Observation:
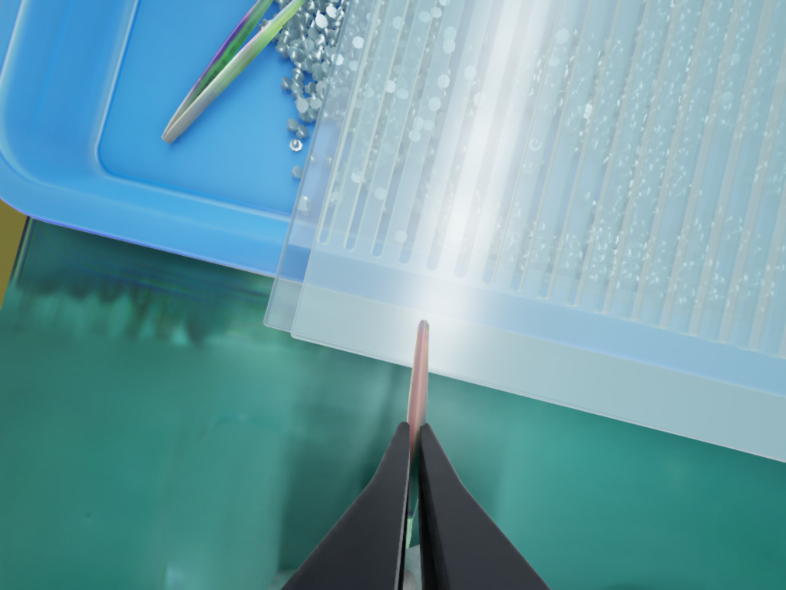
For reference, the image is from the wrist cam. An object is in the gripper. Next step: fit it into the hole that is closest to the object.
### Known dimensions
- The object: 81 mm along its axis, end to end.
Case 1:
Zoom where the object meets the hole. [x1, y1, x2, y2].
[340, 430, 500, 590]
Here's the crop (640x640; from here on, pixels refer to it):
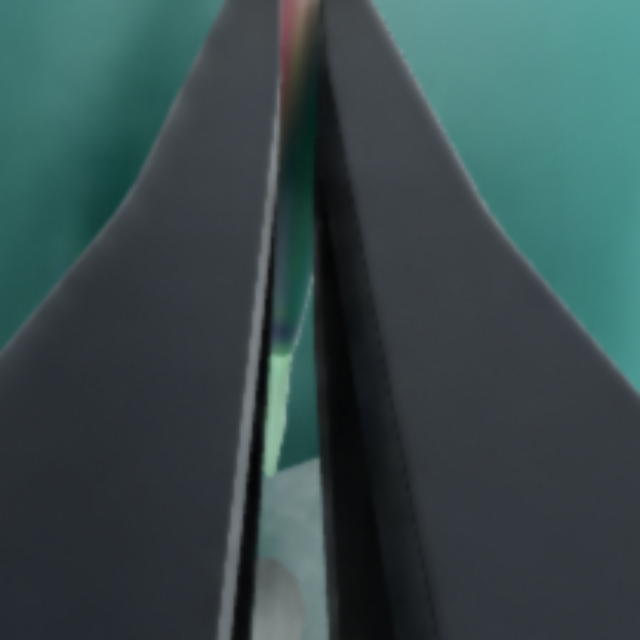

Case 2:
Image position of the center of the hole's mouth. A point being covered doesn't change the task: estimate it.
(261, 606)

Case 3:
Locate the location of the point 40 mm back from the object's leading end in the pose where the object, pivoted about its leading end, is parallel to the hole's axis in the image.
(299, 97)

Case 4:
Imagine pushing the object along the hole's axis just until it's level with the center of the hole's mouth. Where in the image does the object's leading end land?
(261, 564)

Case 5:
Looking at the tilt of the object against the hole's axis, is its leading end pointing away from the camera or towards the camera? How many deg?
towards, 7.7 degrees

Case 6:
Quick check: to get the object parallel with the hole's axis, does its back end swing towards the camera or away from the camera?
towards

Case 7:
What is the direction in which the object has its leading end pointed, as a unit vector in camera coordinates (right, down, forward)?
[-0.06, 0.99, 0.16]

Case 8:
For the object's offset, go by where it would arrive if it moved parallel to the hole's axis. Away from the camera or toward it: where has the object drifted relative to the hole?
Away from it

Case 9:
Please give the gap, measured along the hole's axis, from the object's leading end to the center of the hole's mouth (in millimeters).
11.6 mm

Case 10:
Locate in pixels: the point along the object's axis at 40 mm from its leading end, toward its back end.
(300, 50)

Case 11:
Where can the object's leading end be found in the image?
(269, 471)
